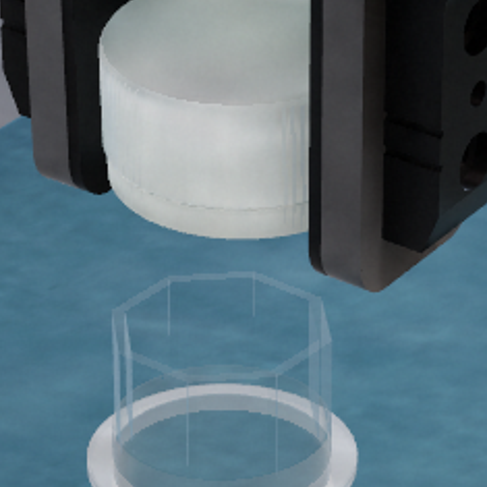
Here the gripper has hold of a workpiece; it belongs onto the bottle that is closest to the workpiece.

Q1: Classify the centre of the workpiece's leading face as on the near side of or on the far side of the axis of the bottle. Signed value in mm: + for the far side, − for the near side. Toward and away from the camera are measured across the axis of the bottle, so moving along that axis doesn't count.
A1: -7.2
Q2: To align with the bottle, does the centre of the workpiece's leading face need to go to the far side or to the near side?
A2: far side
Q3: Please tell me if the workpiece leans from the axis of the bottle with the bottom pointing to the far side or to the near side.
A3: far side
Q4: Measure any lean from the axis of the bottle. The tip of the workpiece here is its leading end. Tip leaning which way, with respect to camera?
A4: Away from the camera.
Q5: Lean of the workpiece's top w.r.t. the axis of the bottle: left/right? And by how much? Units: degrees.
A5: left, 1°
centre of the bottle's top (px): (221, 325)
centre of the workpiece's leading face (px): (248, 168)
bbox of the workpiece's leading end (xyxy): [108, 100, 388, 240]
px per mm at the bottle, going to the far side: 4.5
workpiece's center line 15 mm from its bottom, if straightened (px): (248, 44)
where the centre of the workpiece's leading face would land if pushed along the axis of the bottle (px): (249, 357)
